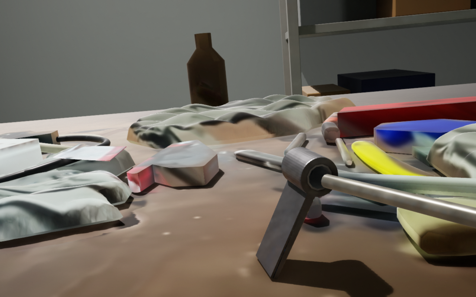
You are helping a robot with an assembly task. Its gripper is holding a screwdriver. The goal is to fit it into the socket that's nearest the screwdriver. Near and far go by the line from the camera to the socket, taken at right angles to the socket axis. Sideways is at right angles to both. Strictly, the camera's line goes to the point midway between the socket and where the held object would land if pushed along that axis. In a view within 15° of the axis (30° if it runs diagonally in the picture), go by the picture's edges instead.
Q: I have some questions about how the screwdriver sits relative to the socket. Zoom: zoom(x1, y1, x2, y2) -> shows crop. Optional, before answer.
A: zoom(290, 130, 390, 230)
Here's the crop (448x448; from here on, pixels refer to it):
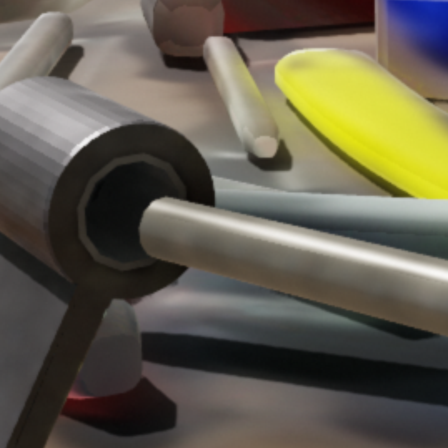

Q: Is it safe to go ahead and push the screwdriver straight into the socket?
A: Not yet. Tilt the screwdriver's rear end 11.8 deg down in the image and 11.7 deg toward the camera, pivoting on its leading end. Then push it straight in.
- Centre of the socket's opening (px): (132, 212)
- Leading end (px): (162, 227)
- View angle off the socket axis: 31.1 deg
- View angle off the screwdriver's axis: 45.1 deg
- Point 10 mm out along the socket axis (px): (190, 245)
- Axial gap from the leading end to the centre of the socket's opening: 4.7 mm
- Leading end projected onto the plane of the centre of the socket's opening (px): (135, 212)
